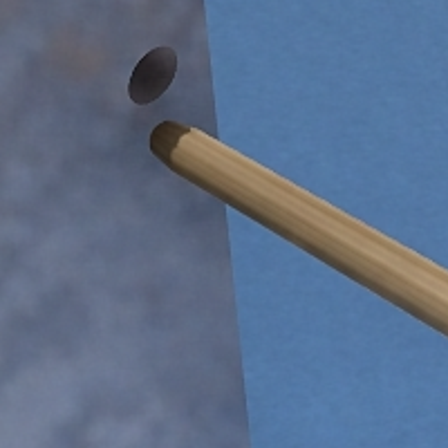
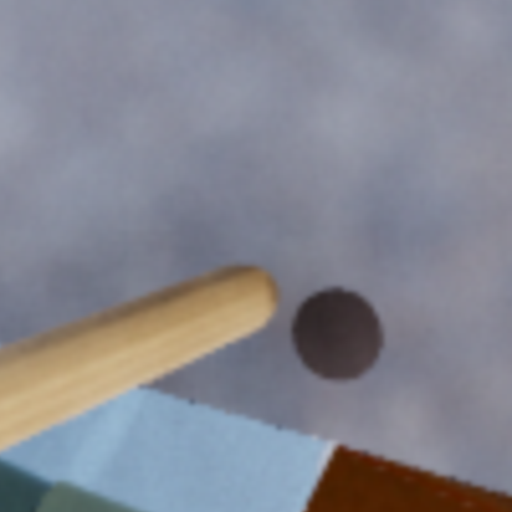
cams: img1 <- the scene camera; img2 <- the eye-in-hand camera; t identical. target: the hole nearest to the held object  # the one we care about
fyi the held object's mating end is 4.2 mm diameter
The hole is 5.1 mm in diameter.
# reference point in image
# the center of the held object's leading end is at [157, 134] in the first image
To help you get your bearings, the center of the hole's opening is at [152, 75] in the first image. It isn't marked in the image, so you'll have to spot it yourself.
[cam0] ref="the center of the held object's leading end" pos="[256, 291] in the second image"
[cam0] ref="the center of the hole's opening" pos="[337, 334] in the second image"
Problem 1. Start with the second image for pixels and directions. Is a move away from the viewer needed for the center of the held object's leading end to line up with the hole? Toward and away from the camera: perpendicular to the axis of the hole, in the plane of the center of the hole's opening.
No
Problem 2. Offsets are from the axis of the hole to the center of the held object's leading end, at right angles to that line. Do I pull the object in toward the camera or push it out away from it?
Pull it in toward the camera, 3.7 mm.
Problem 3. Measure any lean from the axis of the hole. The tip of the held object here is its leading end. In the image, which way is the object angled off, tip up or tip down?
Tip up
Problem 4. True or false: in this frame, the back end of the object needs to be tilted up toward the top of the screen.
True
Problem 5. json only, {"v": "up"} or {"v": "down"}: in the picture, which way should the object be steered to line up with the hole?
{"v": "down"}
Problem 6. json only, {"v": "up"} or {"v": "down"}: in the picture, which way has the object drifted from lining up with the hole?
{"v": "up"}
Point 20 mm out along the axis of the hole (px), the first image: [337, 206]
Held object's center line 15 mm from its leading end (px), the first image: [302, 219]
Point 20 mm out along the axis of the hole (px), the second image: [217, 355]
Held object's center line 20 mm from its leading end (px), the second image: [136, 341]
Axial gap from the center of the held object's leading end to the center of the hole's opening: 1.2 mm
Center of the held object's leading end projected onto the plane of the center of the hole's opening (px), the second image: [263, 290]
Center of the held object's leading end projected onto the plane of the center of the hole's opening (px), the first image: [146, 126]
